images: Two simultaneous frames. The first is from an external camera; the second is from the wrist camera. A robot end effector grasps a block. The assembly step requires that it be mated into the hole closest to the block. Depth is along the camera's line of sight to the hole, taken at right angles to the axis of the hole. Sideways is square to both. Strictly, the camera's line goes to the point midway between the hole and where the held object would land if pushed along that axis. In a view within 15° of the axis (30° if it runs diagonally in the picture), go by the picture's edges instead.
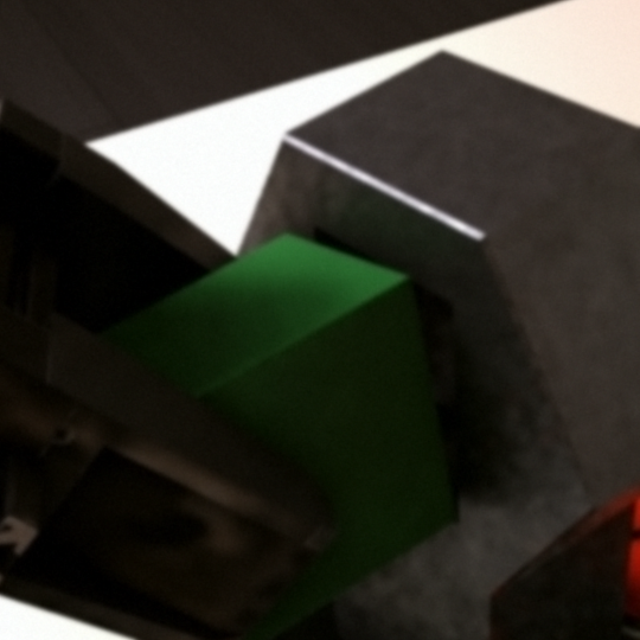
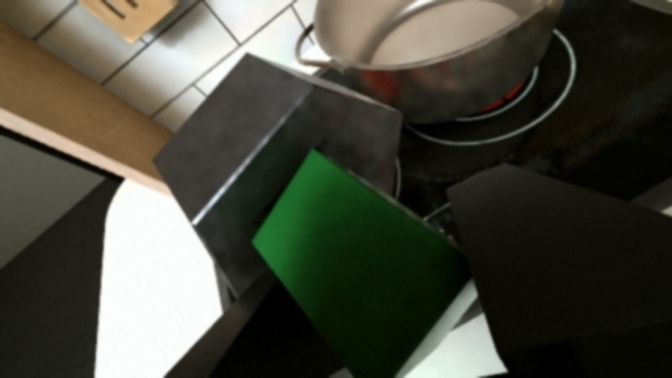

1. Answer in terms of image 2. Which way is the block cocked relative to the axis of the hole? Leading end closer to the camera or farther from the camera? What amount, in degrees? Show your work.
Leading end at [327, 211]
30 mm back along its center line: [415, 289]
If it were straight, that would be at [416, 287]
The difference has a component of 0.2 px closer to the camera
At about 0.97 px/mm, that's 0.2 / 0.97 = 0.2 mm
Its rear end leans asin(0.2 / 30) = 0° that way
So: 0°
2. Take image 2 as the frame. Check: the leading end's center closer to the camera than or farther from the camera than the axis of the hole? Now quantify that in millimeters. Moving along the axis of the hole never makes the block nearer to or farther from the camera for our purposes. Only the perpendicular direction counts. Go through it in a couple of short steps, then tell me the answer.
Image 2: leading end at [327, 211], hole at [325, 208]
Image 1: leading end at [372, 374], hole at [387, 377]
Let g be the gap along the axis, d the offset away from image 2's camera, and s the offset downward in image 2
s ≈ 0.1 mm
In image 2 it looks 1.0 mm out along the axis: 0.83 g + 0.56 d = 1.0
In image 1 it looks -1.3 mm across the axis (down is positive): 0.66 d - 0.75 s = -1.3
Solving: g = 2.5 mm, d = -1.9 mm
So: 1.9 mm closer
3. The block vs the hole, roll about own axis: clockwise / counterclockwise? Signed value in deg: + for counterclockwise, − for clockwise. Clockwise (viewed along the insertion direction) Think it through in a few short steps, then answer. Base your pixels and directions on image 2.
Across its leading end, its midline runs from [302, 248] to [353, 172]
Matched to the hole, that would run from [297, 247] to [357, 176]
So it's rolled about 11° counterclockwise
So: 11
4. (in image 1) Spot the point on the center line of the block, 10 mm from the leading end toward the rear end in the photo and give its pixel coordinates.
[314, 408]
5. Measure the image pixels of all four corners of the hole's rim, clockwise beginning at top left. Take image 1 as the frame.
[313, 225], [452, 303], [459, 525], [334, 436]
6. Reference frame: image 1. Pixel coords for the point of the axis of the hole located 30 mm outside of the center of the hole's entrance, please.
[212, 482]
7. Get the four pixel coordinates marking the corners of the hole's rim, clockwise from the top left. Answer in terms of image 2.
[324, 136], [374, 198], [325, 257], [250, 224]
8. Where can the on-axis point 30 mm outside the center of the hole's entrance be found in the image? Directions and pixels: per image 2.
[408, 280]
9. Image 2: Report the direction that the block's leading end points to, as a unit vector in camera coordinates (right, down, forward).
[-0.64, -0.51, 0.58]
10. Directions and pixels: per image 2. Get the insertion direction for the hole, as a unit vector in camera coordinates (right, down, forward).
[-0.65, -0.50, 0.57]
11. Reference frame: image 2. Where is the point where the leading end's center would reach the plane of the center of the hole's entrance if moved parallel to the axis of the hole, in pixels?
[322, 206]
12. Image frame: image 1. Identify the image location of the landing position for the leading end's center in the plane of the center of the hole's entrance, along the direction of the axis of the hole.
[386, 366]
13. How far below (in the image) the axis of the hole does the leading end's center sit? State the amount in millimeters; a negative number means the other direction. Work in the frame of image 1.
-1.3
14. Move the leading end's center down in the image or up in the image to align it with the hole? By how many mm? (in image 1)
1.3 mm down
